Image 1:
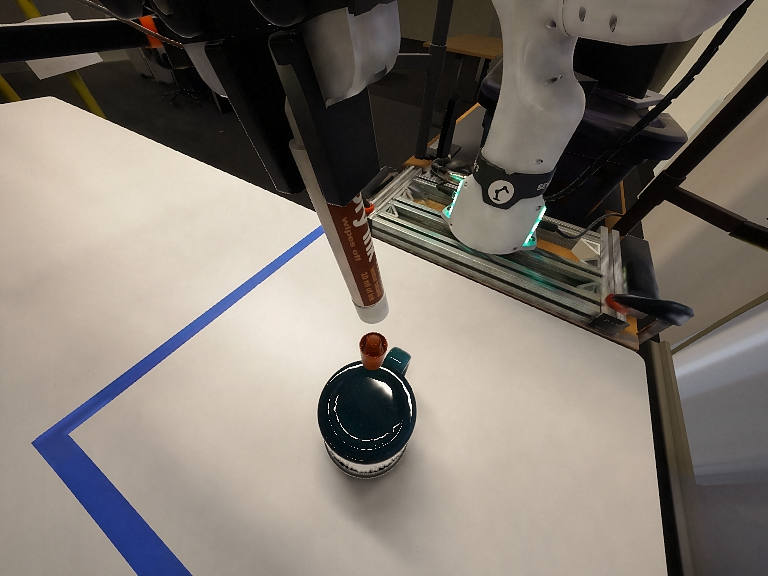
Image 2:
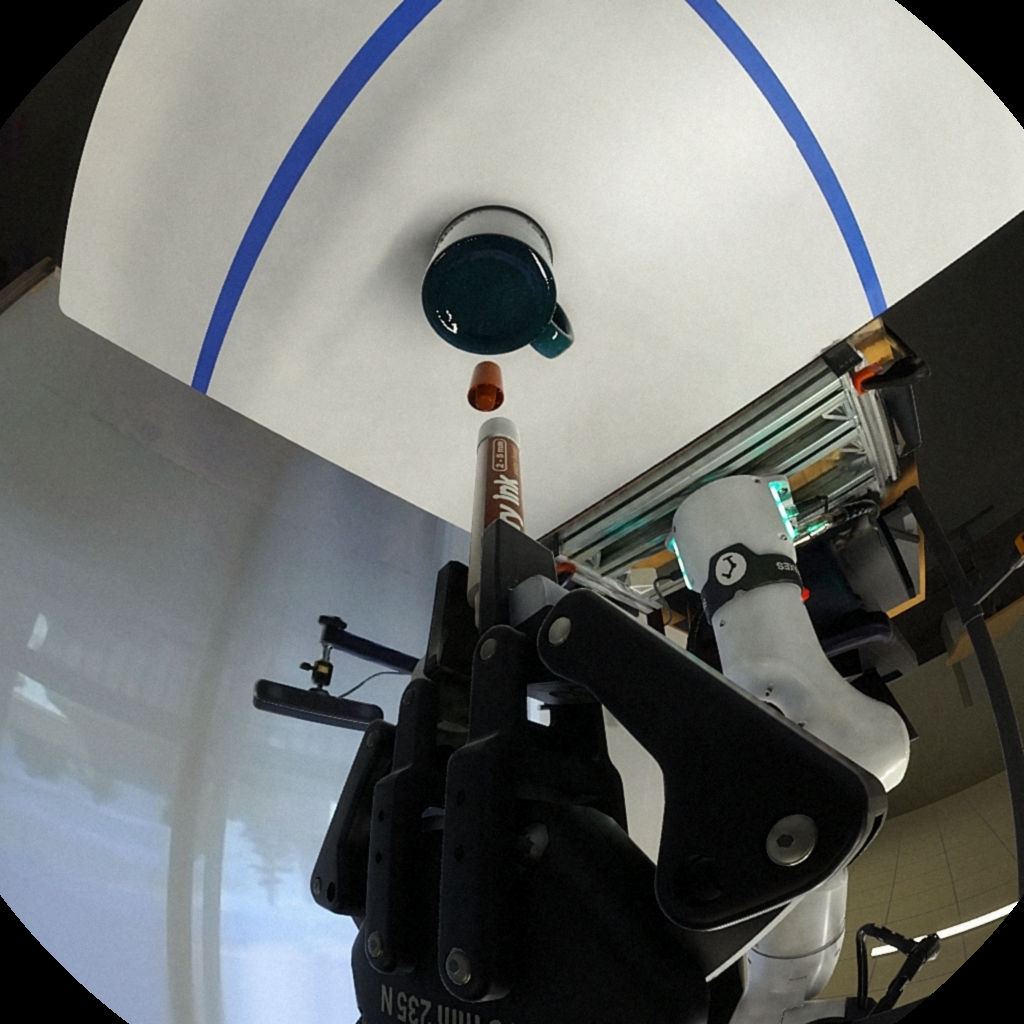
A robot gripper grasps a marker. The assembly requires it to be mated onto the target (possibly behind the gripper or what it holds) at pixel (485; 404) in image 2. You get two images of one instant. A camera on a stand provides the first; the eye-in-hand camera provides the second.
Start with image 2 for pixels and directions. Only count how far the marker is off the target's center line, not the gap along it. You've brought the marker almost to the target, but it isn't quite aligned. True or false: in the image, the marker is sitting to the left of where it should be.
False
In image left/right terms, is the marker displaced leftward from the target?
No
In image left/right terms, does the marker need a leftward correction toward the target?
Yes
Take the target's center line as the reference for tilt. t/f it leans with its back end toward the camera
true
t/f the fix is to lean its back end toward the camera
false
